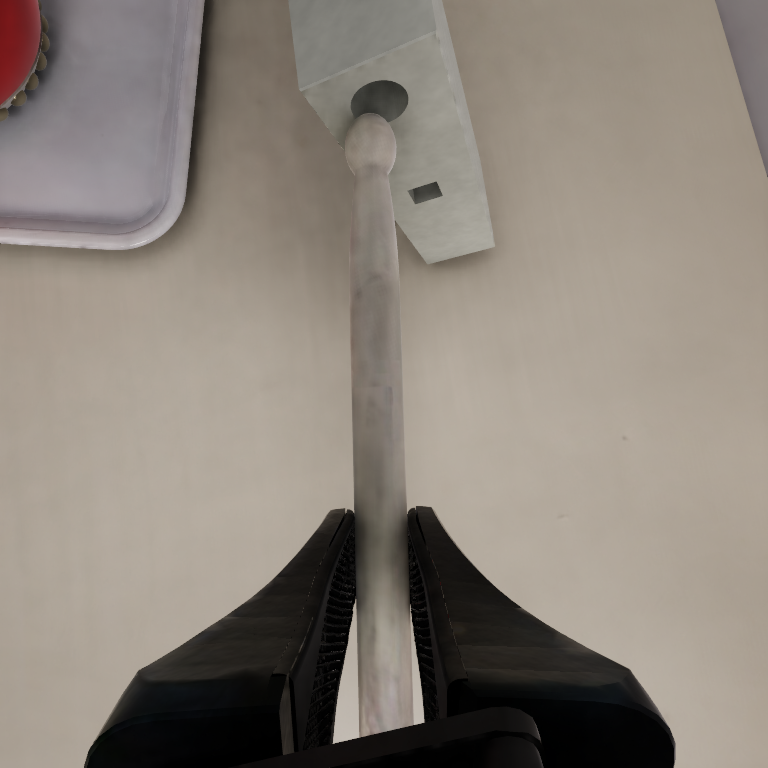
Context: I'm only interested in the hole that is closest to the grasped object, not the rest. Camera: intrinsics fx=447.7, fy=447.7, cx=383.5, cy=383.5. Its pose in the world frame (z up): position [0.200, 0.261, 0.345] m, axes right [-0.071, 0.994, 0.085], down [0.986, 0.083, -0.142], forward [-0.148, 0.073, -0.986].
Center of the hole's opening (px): (379, 103)
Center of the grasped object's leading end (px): (369, 117)
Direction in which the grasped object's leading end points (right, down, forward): [-0.03, -1.00, 0.08]

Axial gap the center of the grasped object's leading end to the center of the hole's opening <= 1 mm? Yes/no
Yes
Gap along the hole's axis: 0.5 mm
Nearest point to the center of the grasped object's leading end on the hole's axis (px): (379, 105)
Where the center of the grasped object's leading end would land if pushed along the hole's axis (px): (369, 115)

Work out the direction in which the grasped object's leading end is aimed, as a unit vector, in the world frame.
[-0.99, -0.10, 0.06]

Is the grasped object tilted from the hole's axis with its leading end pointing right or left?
Right

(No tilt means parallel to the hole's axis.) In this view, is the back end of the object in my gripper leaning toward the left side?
Yes

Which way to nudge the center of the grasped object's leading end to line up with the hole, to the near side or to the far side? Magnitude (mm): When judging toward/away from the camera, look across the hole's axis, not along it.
Near side, 3.9 mm

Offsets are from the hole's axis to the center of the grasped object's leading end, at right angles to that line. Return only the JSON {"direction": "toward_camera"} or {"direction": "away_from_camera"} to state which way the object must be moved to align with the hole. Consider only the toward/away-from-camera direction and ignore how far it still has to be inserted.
{"direction": "toward_camera"}

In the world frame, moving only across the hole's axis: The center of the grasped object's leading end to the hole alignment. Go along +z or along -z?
+z

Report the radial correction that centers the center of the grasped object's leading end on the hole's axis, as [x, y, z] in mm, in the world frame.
[-0.5, 2.5, 4.4]

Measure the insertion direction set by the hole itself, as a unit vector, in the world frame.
[-0.98, -0.20, 0.00]

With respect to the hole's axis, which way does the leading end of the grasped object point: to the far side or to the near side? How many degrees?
Near side, 2 degrees

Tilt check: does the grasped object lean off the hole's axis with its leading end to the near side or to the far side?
Near side
